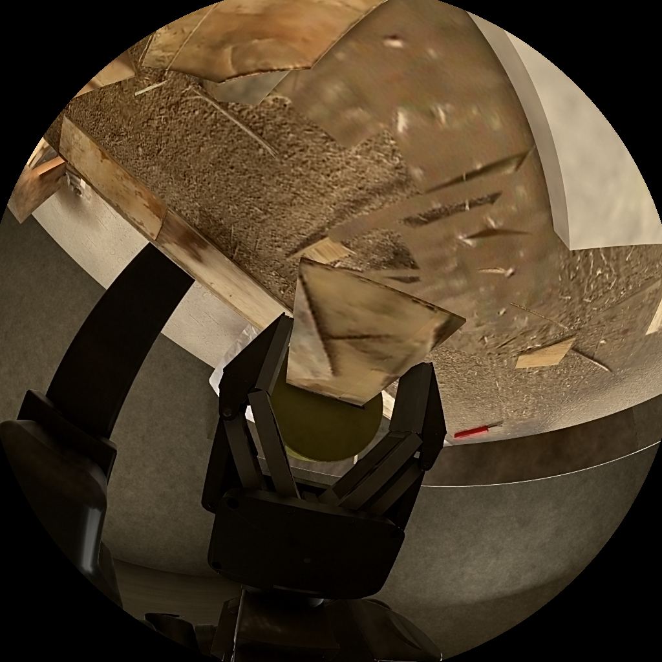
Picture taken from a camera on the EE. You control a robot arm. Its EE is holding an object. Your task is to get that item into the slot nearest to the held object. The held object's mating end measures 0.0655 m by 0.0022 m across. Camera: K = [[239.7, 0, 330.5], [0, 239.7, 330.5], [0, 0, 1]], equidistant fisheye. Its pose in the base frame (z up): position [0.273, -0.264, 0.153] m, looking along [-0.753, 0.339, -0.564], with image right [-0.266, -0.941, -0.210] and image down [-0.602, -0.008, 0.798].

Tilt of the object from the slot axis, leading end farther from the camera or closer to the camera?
farther

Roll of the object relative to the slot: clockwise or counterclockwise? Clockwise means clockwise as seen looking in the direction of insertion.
clockwise

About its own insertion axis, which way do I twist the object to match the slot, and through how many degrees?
Counterclockwise, through 2 degrees.

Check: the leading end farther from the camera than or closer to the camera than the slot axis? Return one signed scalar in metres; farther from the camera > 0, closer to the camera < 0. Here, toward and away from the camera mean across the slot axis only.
-0.0067

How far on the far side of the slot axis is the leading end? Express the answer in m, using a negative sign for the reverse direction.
-0.0067

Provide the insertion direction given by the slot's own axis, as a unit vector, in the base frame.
[-0.76, 0.65, 0.00]

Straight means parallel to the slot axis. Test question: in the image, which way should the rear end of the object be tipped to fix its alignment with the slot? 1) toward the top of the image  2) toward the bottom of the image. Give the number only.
2

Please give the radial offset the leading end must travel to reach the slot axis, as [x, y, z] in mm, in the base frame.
[-4.8, -5.6, -2.2]

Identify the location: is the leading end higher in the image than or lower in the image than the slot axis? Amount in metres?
0.0038 m higher

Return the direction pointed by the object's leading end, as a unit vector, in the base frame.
[-0.85, 0.52, 0.12]
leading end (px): (324, 394)
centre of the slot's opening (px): (329, 396)
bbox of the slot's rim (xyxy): [290, 381, 364, 409]
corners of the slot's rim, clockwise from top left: (291, 381), (364, 406), (364, 409), (290, 384)
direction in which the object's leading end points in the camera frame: [-0.28, 0.60, 0.75]
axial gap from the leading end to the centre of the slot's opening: 0.0079 m
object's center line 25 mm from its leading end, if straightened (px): (339, 385)
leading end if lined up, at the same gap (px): (333, 394)
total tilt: 11°
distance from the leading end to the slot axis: 0.0077 m
